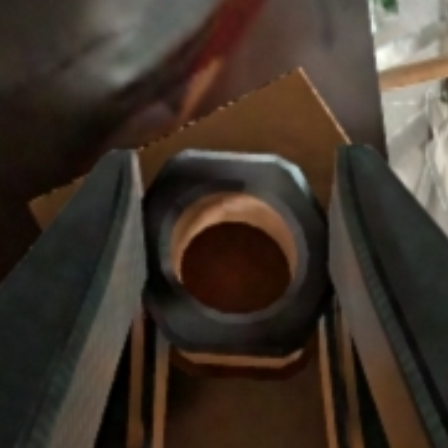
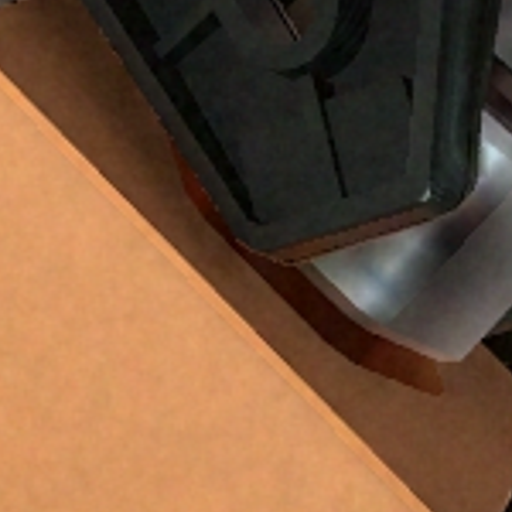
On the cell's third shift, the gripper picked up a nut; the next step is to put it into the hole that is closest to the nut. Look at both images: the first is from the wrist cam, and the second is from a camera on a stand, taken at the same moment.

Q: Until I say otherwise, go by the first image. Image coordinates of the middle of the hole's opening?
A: (236, 281)
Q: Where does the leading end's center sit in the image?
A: (235, 276)
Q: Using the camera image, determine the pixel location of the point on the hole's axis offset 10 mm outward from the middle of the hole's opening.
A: (235, 262)
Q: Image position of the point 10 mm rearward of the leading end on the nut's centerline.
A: (234, 260)
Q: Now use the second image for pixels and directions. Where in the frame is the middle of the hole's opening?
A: (302, 252)
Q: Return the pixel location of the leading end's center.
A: (319, 245)
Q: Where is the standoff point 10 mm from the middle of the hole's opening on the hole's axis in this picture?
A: (408, 147)
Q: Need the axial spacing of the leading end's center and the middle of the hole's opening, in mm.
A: 1
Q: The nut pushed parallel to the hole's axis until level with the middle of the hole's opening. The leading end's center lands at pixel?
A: (307, 257)
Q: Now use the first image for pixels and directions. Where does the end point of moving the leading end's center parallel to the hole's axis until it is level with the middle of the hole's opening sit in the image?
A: (235, 278)
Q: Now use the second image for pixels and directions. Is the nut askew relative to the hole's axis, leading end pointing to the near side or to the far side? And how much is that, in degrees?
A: 1° to the near side
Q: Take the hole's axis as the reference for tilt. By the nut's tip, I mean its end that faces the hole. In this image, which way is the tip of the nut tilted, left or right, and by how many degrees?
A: Right, 2 degrees
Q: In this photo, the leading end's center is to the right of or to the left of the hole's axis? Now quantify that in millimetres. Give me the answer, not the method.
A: 0 mm
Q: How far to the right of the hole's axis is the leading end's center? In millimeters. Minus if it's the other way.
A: 0
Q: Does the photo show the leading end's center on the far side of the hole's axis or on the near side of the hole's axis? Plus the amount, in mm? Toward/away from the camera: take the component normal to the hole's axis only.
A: 0 mm
